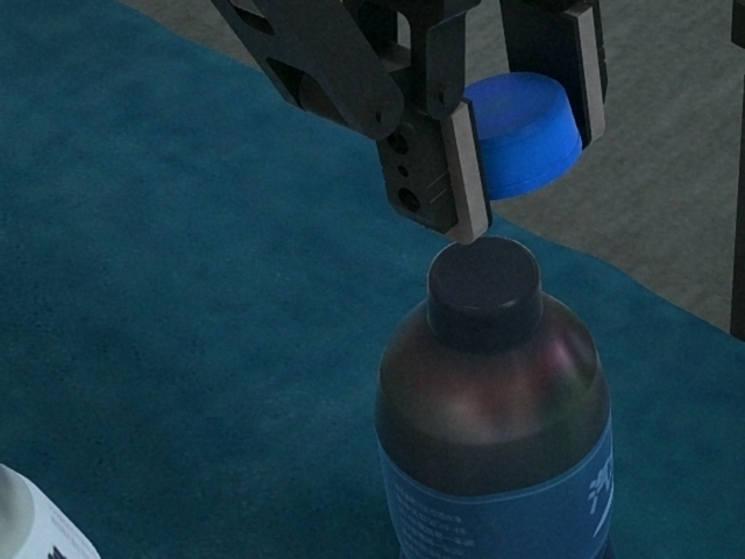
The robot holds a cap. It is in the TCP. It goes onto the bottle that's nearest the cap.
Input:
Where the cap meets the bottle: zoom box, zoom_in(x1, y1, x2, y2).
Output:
zoom_in(380, 100, 700, 420)
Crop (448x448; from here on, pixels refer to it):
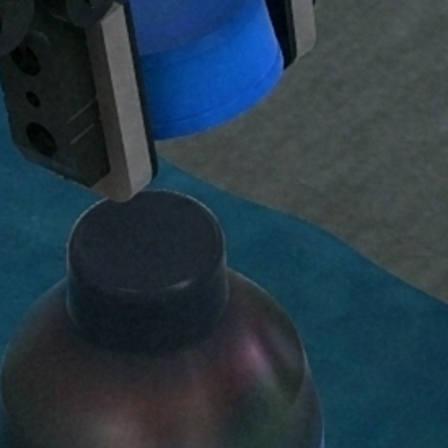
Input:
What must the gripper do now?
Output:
Tilt the cap's tail end 12° to the right and 12° nearer to the camera, pivoting on its leading end. Move the cap 7 mm to the left and 4 mm further from the camera. Then guide it straight on.
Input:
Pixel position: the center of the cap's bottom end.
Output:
(181, 85)
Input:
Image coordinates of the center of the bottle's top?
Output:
(145, 238)
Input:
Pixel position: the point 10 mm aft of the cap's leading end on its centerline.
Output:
(165, 33)
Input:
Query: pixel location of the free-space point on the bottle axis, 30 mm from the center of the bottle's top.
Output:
(138, 108)
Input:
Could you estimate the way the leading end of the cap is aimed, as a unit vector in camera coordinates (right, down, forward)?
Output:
[0.28, 0.82, 0.50]
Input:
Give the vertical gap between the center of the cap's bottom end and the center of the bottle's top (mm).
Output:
38
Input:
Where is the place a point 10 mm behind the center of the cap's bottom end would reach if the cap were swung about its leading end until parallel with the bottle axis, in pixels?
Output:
(179, 38)
